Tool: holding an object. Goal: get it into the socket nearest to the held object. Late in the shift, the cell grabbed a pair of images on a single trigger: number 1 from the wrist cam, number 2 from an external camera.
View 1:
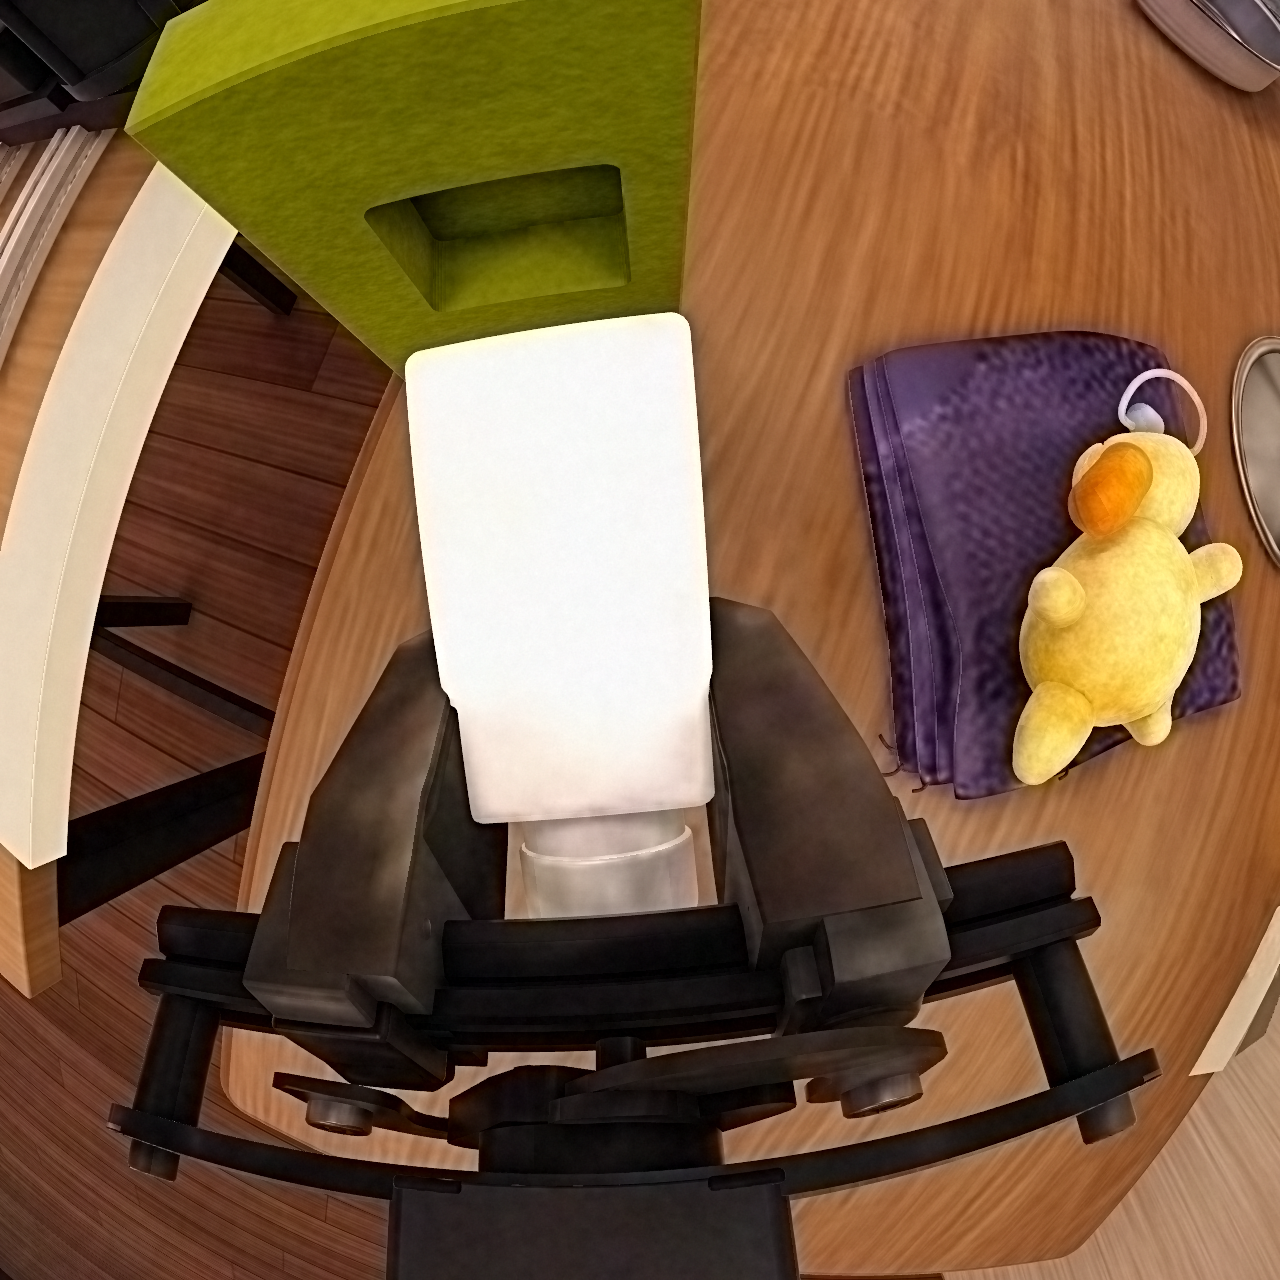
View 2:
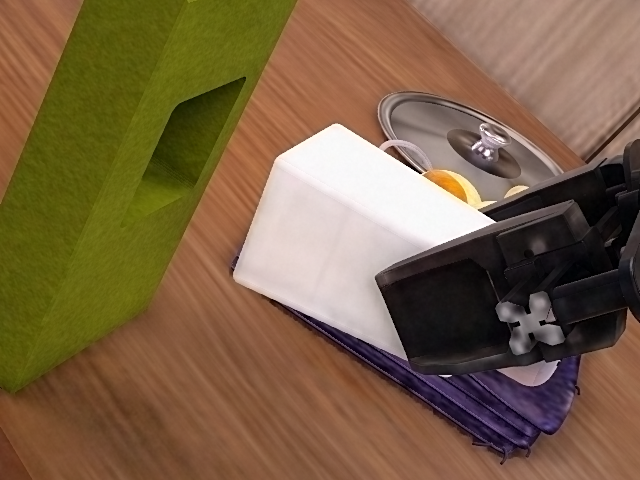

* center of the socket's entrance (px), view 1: (511, 247)
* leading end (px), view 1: (561, 385)
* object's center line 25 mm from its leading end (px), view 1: (576, 560)
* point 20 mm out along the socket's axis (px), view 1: (516, 363)
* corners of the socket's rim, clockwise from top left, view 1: (358, 210), (621, 162), (631, 285), (436, 314)
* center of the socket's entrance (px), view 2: (184, 151)
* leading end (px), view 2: (282, 198)
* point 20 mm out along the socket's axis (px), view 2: (252, 198)
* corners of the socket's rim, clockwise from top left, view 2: (175, 104), (248, 74), (192, 191), (117, 230)
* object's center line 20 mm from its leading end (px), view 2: (356, 238)
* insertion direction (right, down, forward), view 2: [-0.81, -0.56, 0.20]
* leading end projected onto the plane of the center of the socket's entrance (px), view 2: (199, 141)
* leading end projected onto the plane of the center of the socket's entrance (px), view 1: (552, 237)
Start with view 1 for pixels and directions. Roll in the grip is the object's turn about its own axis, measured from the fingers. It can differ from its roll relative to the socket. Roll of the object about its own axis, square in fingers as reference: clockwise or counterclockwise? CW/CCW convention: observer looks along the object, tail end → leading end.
counterclockwise
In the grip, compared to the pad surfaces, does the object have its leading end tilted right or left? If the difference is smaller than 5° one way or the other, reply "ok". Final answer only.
ok
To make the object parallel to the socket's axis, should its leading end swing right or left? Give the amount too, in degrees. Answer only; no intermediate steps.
0°
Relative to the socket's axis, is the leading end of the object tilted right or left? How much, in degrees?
0°
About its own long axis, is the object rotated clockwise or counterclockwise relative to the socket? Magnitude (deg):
0°
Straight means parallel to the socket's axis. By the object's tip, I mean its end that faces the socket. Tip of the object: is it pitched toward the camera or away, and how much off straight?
Away, 6°
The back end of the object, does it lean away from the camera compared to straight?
No
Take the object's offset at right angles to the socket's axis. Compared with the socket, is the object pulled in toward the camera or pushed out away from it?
Pulled in
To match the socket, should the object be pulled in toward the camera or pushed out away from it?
Pushed out
